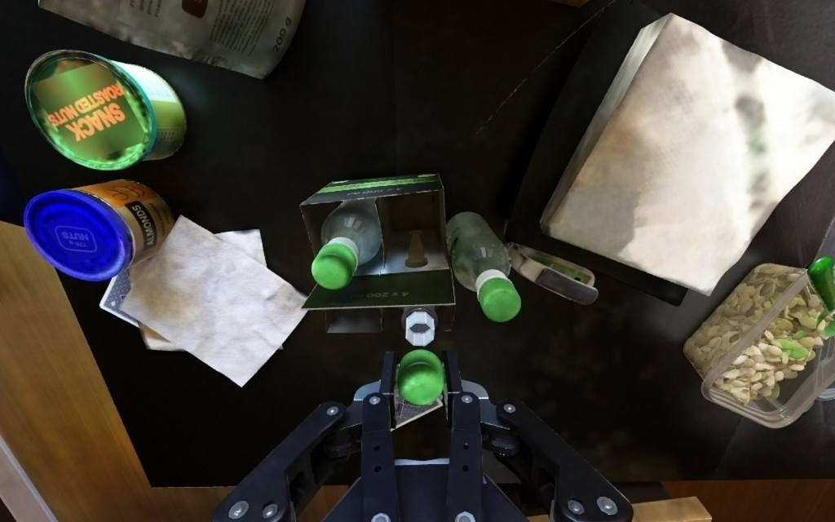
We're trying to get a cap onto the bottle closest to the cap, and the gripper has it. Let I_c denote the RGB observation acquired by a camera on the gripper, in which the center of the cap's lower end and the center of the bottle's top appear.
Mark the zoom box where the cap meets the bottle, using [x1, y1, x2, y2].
[370, 310, 490, 430]
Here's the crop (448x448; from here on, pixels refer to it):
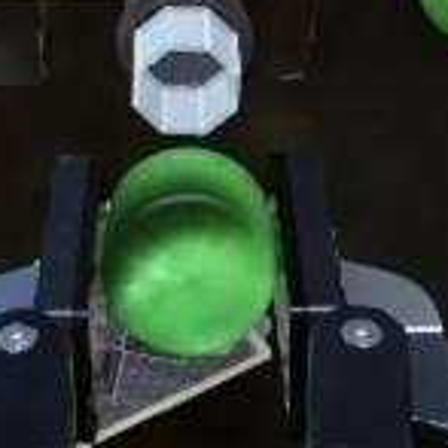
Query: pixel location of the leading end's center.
x=188, y=226
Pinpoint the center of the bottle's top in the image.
x=186, y=89
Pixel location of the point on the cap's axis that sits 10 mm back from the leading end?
x=189, y=255
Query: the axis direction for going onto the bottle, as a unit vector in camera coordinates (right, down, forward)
[-0.01, -0.37, 0.93]
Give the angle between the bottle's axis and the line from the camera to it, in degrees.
34
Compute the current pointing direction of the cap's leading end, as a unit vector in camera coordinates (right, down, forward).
[0.00, -0.11, 0.99]
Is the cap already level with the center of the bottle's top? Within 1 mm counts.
No
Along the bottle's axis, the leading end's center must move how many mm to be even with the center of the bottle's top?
34.6 mm
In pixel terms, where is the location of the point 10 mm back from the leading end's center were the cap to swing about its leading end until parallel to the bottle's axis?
x=189, y=271
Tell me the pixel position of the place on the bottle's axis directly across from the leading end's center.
x=190, y=217
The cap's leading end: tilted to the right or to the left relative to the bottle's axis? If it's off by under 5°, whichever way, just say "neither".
neither
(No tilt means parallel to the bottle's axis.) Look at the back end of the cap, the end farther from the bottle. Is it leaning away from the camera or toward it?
Toward it
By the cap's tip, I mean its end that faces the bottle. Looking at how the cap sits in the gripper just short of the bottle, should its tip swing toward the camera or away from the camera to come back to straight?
Its tip should swing 15° toward the camera.
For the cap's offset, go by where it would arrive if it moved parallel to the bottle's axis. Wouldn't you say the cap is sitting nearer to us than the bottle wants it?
No
